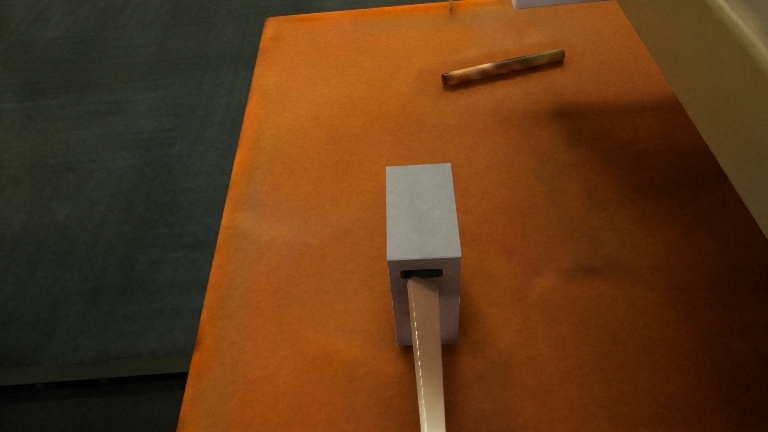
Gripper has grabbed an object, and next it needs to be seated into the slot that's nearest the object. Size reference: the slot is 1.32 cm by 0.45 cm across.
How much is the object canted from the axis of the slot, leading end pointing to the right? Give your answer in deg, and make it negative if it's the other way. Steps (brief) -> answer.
Leading end at (422,281)
50 mm back along its center line: (431,398)
If it were straight, that would be at (430,415)
The difference has a component of 1.7 px to the right
At about 3.31 px/mm, that's 1.7 / 3.31 = 0.5 mm
Its tail end leans asin(0.5 / 50) = 1° that way, so its leading end points to the left
Answer: -1
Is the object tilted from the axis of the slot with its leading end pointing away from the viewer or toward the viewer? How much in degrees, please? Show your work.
If it were straight, the object would be seen about 55° from end-on
It's seen about 44° from end-on
Its tail end leans 55 - 44 = 11° toward the viewer, so its leading end points away from the viewer
Answer: away, 11°
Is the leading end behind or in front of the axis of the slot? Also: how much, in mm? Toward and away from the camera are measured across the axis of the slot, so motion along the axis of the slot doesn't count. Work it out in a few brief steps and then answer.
Leading end at (422,281), slot at (421,273)
Gap along the axis ≈ 3.2 mm
Pushed straight in, it lands at (422,274)
Its miss has a component of 0.4 px away from the viewer
Scale that way ≈ 1.56 px/mm
Offset = 0.4 / 1.56 = 0.3 mm
Answer: behind, 0.3 mm
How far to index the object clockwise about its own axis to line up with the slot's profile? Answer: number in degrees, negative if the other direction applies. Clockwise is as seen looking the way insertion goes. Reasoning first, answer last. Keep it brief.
Across its leading end, its midline runs from (409,276) to (435,285)
Matched to the slot, that would run from (407,282) to (437,280)
So it's rolled about 28° clockwise
Answer: -28
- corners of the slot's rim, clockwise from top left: (403,271), (439,269), (439,276), (404,278)
